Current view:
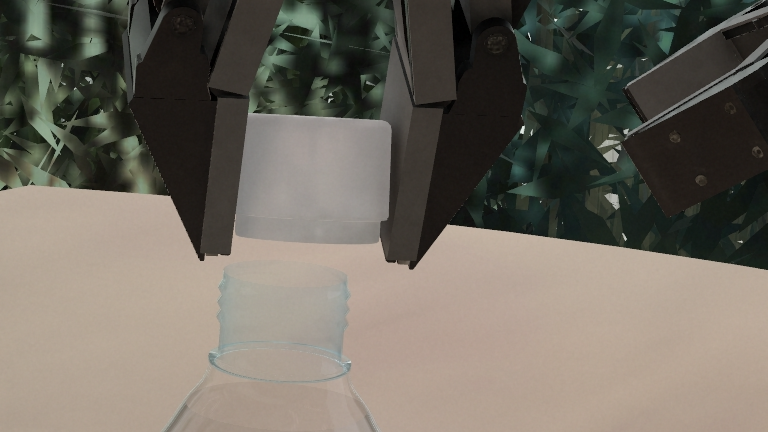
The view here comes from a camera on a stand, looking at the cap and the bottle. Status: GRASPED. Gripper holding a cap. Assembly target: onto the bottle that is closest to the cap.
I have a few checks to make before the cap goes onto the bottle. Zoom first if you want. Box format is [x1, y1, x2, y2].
[180, 110, 480, 410]
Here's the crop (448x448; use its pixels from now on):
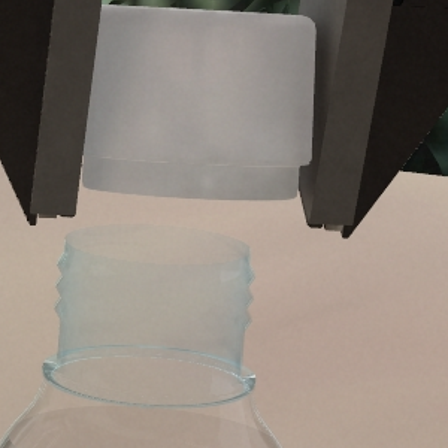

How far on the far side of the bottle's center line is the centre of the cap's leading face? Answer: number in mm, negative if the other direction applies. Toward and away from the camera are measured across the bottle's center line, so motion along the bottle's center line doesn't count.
0.4

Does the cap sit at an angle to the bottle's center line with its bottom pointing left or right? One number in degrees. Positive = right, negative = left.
0.6

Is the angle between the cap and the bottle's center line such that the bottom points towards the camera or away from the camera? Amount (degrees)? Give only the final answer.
Towards, 7.8 deg

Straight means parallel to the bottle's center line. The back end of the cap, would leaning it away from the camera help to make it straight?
No
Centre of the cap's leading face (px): (189, 192)
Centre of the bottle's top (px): (156, 259)
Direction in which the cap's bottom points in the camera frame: [-0.05, 1.00, 0.05]
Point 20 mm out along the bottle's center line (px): (165, 113)
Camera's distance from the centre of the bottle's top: 46.6 cm
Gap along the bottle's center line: 9.4 mm
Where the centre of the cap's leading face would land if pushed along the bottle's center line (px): (185, 260)
